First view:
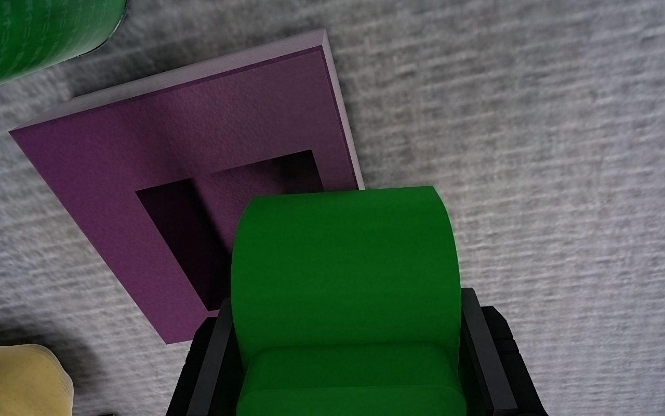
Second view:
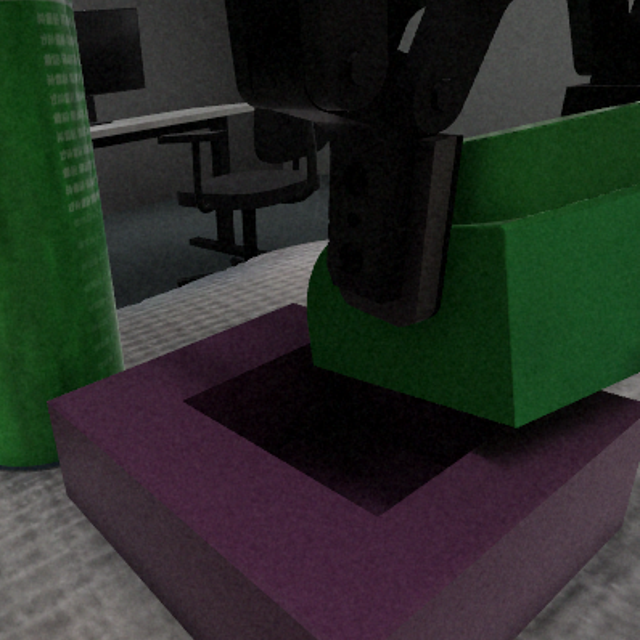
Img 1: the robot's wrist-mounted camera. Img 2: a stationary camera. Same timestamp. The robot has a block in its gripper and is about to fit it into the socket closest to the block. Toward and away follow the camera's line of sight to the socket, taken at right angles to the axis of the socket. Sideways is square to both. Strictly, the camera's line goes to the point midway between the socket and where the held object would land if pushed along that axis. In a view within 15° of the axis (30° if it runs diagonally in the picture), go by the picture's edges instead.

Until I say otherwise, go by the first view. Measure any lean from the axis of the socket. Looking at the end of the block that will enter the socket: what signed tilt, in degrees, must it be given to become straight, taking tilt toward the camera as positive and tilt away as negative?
10°

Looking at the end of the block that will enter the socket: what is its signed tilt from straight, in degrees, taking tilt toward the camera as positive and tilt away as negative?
-10°

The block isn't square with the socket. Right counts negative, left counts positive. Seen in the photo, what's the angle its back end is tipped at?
3°

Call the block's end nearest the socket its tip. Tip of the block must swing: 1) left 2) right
1

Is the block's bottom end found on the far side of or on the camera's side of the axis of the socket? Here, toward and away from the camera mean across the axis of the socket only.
far side

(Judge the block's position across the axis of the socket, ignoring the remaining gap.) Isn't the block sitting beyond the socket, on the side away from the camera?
Yes

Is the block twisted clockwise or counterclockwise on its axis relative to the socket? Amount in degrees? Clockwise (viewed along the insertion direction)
clockwise, 10°

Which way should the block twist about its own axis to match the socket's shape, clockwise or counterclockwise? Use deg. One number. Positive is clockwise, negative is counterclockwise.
-10
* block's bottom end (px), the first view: (347,266)
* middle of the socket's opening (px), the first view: (252,241)
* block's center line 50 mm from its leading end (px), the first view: (347,373)
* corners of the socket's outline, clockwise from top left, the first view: (134,191), (311,149), (353,284), (208,311)
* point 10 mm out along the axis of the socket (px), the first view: (247,259)
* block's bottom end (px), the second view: (486,354)
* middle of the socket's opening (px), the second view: (351,399)
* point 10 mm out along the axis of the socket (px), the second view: (352,363)
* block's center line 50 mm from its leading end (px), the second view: (473,152)
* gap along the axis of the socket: 5.8 mm
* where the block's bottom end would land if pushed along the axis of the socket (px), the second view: (483,375)
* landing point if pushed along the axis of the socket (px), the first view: (346,256)
